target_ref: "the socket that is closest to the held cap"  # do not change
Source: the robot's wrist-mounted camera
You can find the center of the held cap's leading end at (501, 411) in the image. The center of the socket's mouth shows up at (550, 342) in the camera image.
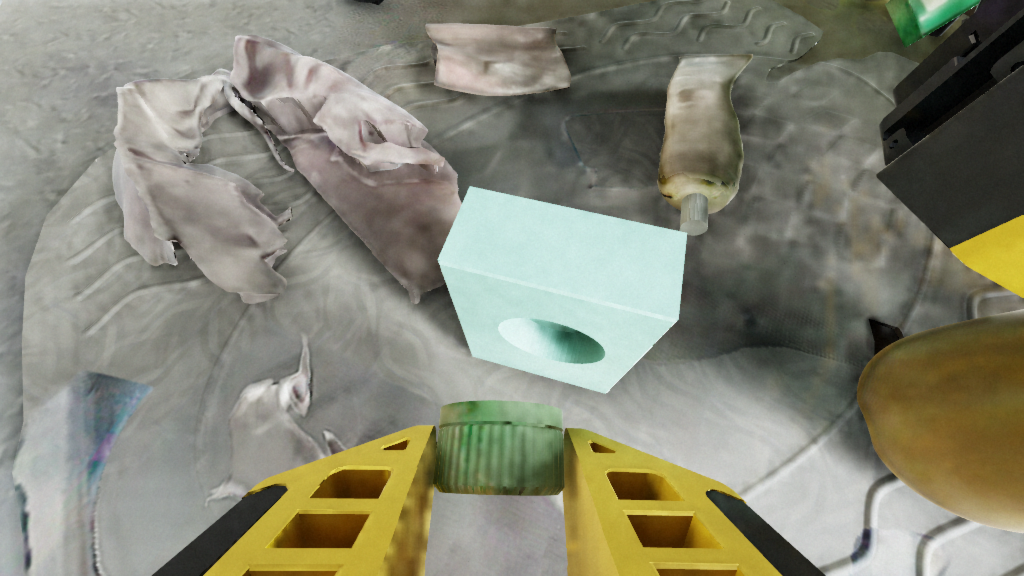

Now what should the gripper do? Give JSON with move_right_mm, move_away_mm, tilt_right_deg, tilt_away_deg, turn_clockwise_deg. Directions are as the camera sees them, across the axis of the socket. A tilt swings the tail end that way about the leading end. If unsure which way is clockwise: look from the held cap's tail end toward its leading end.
{"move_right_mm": 7.4, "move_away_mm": 7.7, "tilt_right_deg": -15, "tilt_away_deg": 0, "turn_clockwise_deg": 0}
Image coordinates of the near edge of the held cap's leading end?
(501, 400)
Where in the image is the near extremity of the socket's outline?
(557, 323)
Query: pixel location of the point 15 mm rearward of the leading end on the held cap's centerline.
(499, 482)
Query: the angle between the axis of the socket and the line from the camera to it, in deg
71°
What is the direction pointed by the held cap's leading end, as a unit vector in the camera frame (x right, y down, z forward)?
[0.02, -0.89, 0.45]
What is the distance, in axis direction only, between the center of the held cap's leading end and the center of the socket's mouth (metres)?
0.0225 m
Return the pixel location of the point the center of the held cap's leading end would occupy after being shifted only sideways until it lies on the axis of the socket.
(529, 424)
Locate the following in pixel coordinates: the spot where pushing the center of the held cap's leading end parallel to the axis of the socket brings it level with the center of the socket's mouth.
(526, 326)
